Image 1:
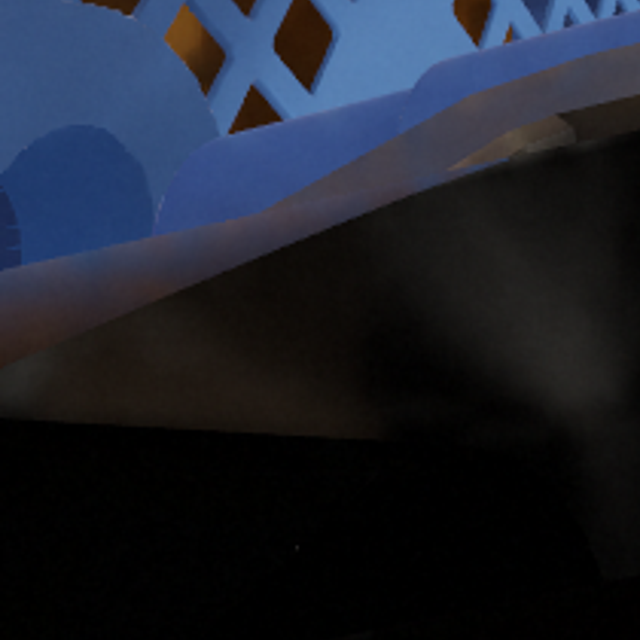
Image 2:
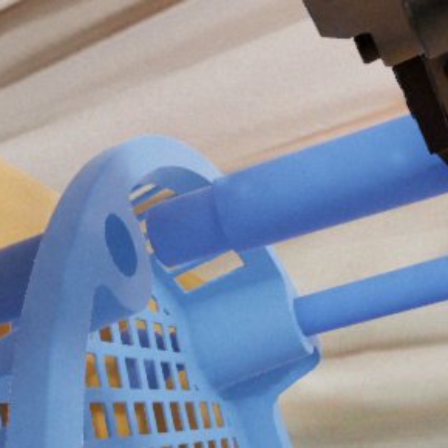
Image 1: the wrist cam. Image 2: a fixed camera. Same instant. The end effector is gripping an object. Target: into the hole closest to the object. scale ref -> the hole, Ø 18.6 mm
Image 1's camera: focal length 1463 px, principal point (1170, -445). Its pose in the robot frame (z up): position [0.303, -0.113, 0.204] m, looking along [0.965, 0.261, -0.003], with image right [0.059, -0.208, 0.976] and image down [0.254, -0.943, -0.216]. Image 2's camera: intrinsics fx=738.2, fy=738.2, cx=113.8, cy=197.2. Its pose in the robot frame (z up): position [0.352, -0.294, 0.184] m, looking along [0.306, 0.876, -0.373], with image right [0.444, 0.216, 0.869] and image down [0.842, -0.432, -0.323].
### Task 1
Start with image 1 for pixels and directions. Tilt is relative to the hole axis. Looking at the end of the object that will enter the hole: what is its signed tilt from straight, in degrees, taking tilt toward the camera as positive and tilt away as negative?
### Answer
2°
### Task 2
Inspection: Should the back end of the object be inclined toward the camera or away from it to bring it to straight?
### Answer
The back end should be inclined 2° toward the camera.
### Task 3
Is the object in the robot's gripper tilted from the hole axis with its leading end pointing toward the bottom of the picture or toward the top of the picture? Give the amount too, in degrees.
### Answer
2° down
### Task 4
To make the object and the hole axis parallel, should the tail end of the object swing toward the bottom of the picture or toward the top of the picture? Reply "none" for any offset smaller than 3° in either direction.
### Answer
none
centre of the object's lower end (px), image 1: (216, 254)
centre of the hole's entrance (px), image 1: (70, 245)
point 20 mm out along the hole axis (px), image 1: (307, 193)
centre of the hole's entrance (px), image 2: (121, 245)
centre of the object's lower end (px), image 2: (157, 237)
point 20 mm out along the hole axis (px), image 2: (184, 223)
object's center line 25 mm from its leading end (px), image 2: (244, 210)
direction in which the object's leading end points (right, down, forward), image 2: [-0.89, 0.30, 0.33]
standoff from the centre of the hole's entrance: 12.2 mm
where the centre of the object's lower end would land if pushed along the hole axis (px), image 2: (118, 250)
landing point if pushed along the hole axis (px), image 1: (71, 286)
